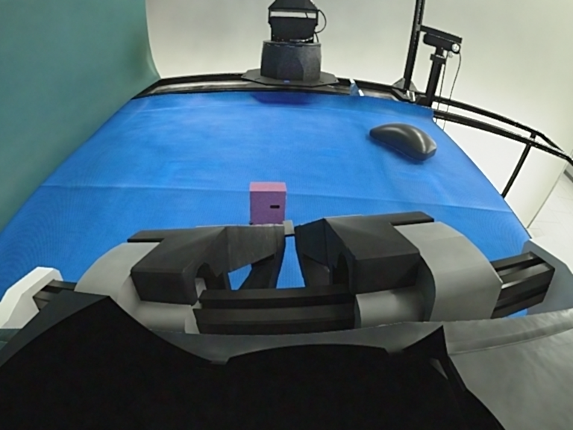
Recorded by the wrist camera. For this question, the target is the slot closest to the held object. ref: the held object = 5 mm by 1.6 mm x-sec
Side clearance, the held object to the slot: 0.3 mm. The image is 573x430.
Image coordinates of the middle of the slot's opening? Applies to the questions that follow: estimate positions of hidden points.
(274, 206)
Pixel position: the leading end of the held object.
(287, 221)
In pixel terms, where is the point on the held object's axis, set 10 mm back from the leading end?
(289, 232)
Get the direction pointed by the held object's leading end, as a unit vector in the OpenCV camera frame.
[-0.09, -0.47, 0.87]
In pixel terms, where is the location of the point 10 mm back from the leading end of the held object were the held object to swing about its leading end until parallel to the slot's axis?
(288, 232)
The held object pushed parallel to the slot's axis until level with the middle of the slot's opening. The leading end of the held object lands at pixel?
(283, 201)
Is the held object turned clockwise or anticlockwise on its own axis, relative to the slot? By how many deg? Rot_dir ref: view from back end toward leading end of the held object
Hard to tell from this view: probably between 3° clockwise and 30° anticlockwise. I'd look again from closer, or from another side.
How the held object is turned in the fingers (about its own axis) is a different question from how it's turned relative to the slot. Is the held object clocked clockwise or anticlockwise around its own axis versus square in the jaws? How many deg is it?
Can't tell exactly from this view: probably between 16° clockwise and 16° anticlockwise. I'd look again from closer, or from another side.
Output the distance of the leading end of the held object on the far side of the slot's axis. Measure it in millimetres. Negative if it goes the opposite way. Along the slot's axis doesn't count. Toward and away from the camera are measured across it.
-2.9
